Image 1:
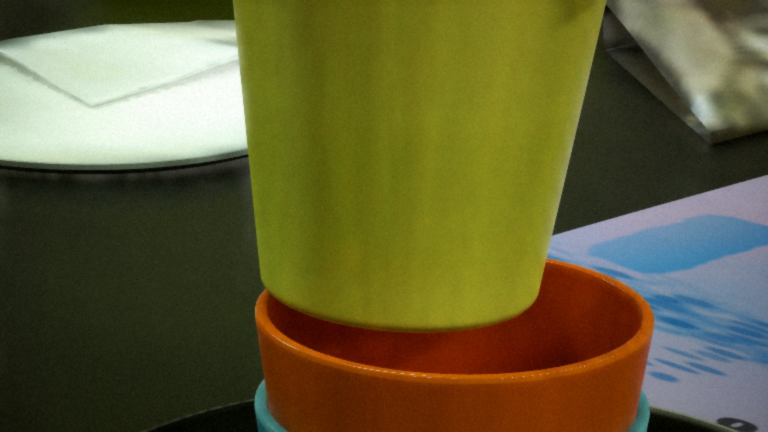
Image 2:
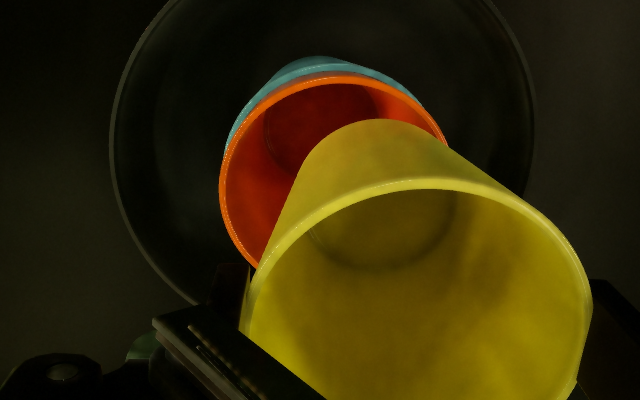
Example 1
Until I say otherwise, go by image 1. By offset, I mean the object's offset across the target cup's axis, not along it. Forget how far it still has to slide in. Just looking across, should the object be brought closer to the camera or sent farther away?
closer
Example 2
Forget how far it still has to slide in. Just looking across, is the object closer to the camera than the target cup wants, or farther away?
farther away
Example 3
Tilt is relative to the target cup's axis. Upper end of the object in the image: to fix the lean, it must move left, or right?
left
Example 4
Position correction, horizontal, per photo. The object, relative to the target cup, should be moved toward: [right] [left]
Right
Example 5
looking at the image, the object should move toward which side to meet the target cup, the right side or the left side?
the right side
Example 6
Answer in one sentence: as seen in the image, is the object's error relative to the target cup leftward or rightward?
Its error is leftward.
